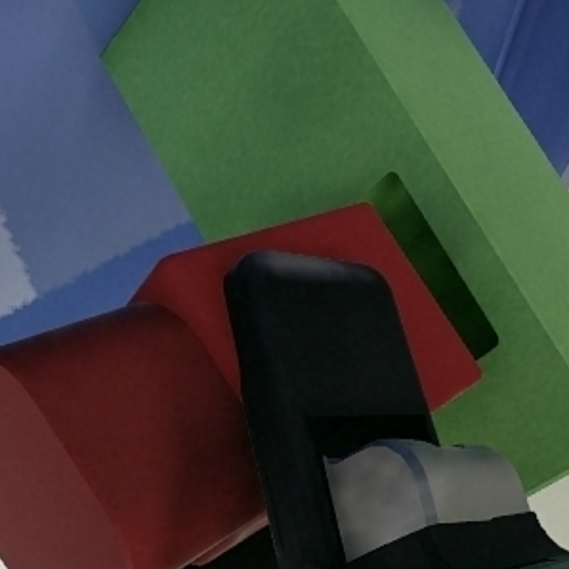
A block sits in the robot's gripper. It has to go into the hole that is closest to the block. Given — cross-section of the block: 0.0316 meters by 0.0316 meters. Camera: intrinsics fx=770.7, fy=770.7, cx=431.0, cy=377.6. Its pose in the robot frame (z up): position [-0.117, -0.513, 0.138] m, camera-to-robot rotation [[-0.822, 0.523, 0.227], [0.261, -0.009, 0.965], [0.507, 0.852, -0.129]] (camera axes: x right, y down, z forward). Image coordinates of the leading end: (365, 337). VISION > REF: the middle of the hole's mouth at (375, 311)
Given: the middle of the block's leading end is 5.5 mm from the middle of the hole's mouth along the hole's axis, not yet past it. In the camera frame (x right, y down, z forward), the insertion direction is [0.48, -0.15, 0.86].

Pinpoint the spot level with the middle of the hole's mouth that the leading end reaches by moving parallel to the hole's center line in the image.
(384, 333)
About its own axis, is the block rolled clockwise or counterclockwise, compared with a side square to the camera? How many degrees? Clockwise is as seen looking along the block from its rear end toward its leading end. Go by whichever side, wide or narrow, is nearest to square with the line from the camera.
Counterclockwise, 9.9°
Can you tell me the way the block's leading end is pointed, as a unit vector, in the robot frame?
[-0.46, 0.88, -0.11]
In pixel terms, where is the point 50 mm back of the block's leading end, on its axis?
(86, 474)
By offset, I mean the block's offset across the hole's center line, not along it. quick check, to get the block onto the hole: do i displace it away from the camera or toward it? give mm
away from the camera, 1.0 mm
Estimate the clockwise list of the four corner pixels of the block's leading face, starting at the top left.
(367, 197), (487, 375), (364, 456), (263, 304)
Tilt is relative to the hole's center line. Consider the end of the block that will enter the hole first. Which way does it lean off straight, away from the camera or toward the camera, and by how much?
Toward the camera, 7.8°
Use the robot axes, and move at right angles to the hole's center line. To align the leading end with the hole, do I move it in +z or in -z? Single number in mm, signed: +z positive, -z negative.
-3.9
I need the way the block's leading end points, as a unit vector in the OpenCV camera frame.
[0.55, -0.34, 0.76]
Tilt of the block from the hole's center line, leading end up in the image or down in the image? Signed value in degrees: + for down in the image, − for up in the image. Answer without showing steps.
-10.4
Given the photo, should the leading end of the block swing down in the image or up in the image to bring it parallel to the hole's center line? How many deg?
Down, 10.4°
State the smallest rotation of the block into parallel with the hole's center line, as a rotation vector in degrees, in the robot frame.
[6, 2, -11]
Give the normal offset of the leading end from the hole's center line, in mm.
4.0 mm
